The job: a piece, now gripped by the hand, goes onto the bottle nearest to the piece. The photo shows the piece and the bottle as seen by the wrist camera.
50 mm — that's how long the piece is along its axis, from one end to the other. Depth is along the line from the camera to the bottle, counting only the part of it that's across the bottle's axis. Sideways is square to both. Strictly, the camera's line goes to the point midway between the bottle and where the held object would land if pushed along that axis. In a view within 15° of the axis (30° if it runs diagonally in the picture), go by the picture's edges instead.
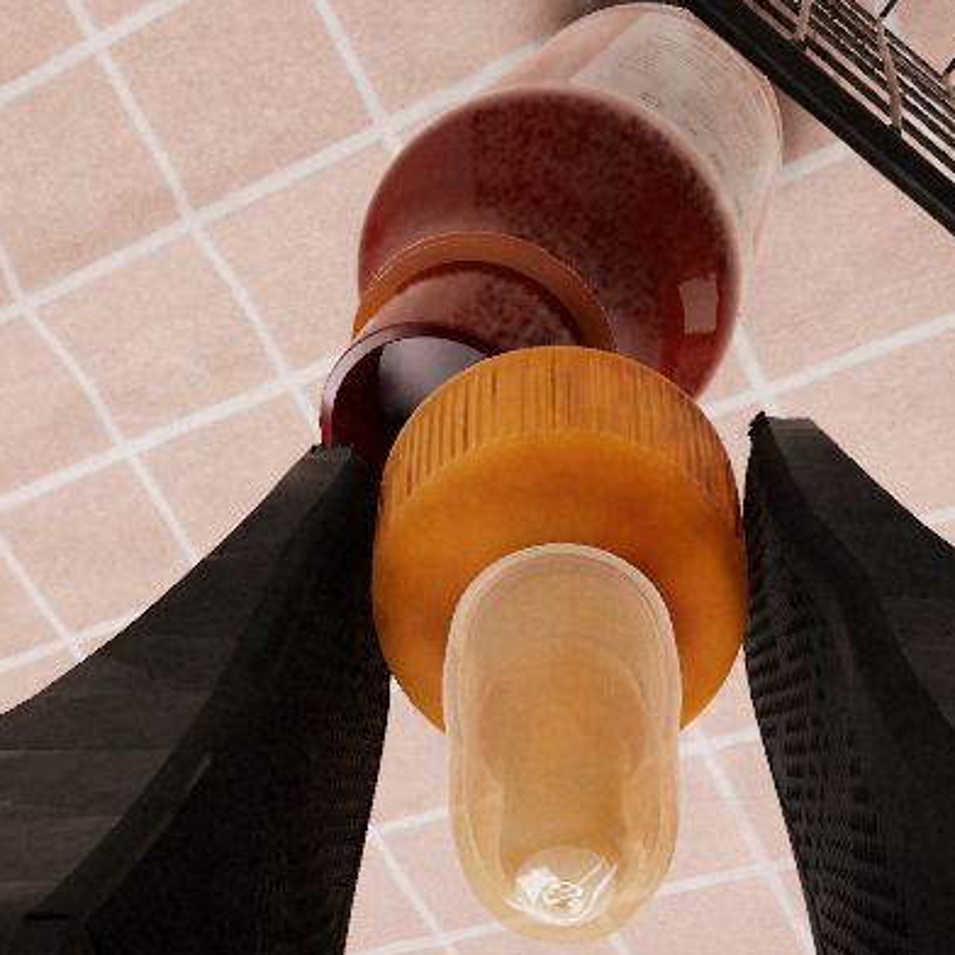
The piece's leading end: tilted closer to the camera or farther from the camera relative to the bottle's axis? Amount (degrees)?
8.0° farther

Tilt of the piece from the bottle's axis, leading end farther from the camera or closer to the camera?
Farther
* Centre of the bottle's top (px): (436,439)
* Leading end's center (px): (559,513)
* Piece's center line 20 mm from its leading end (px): (558,626)
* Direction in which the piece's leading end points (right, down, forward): [-0.01, -0.40, 0.92]
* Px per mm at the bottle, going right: 10.3
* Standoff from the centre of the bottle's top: 8 mm
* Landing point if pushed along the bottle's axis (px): (577,473)
